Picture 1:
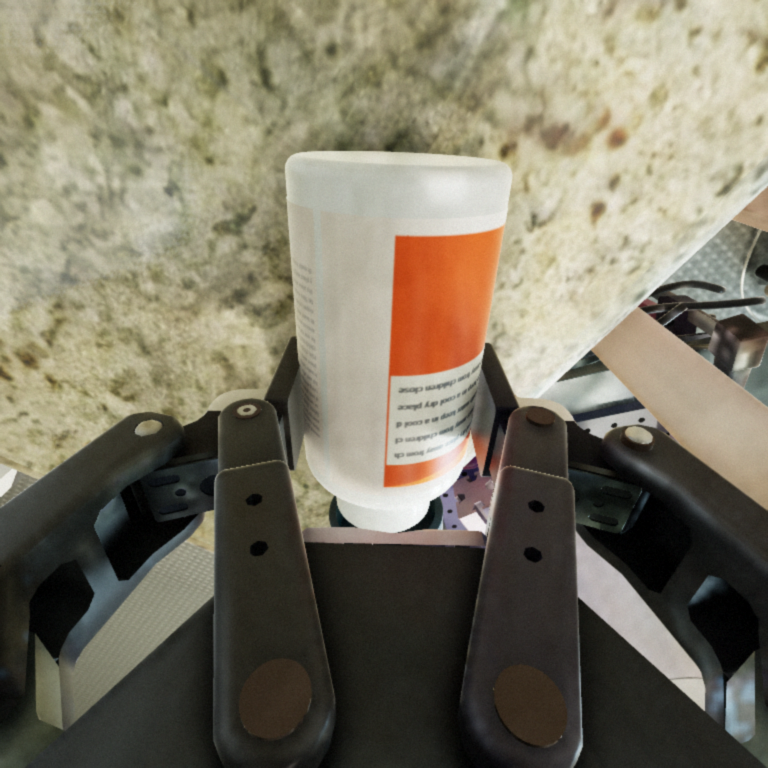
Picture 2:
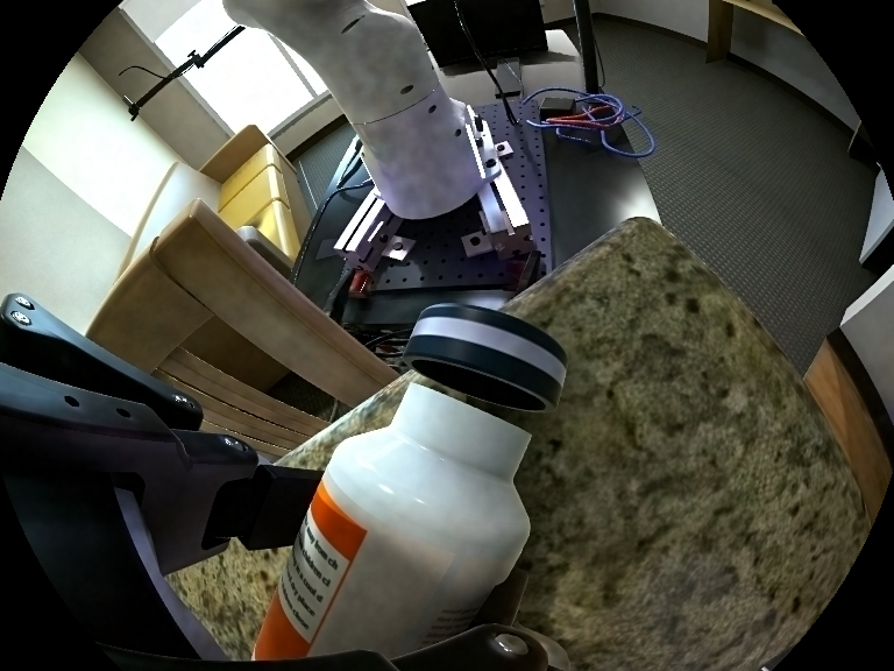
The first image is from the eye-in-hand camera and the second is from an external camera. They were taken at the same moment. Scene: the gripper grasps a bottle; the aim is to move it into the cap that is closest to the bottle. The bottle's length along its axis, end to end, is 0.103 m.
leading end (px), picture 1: (383, 496)
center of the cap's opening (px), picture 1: (385, 506)
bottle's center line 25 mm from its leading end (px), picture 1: (386, 437)
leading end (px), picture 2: (470, 410)
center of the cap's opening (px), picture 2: (477, 388)
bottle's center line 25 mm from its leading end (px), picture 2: (427, 503)
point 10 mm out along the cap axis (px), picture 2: (464, 426)
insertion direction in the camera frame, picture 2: [0.34, -0.90, 0.28]
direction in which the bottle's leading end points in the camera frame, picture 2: [0.41, -0.88, 0.24]
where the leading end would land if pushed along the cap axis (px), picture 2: (478, 387)
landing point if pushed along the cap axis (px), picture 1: (384, 508)

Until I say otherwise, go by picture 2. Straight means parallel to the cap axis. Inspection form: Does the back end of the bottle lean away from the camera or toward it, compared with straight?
The back end leans 2° away from the camera.

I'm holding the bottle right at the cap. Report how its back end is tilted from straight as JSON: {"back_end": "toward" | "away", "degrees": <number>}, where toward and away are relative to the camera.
{"back_end": "away", "degrees": 2}

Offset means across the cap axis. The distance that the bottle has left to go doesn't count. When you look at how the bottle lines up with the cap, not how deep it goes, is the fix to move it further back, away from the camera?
Yes

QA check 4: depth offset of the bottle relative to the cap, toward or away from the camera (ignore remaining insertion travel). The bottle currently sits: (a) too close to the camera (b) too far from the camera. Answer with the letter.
a

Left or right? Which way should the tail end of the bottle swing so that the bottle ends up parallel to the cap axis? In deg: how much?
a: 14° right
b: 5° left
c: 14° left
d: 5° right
d
